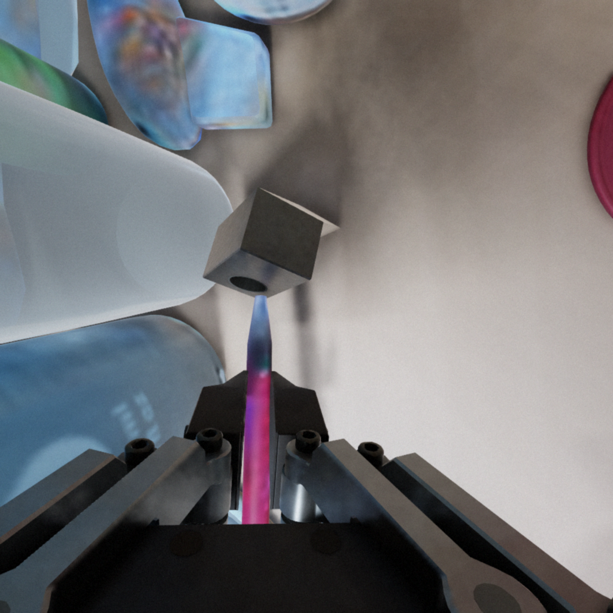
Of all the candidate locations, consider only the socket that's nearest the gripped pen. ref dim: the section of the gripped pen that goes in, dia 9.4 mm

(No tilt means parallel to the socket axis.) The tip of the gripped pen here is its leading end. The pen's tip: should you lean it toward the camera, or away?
away

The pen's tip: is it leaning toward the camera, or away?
toward

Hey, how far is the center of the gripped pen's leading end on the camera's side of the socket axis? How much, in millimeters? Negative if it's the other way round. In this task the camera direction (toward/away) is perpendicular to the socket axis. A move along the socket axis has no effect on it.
+1.6

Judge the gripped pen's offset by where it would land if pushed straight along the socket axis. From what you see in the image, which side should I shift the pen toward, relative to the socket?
The left

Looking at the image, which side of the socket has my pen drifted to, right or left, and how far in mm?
Right, 6.1 mm

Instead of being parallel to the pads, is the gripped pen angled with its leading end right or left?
Left

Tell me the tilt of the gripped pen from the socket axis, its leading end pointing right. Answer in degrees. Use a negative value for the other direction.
-13

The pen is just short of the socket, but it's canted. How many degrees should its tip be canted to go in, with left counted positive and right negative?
-13°
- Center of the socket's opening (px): [247, 284]
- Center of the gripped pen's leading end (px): [260, 296]
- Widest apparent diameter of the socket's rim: 37 px
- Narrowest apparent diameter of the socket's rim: 12 px
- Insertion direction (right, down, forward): [0.20, -0.93, 0.31]
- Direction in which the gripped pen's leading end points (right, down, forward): [0.01, -0.99, 0.12]
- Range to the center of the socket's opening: 15.4 cm
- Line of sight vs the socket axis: 71 deg
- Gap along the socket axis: 3.9 mm
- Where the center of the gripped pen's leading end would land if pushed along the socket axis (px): [263, 287]
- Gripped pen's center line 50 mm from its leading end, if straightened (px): [227, 428]
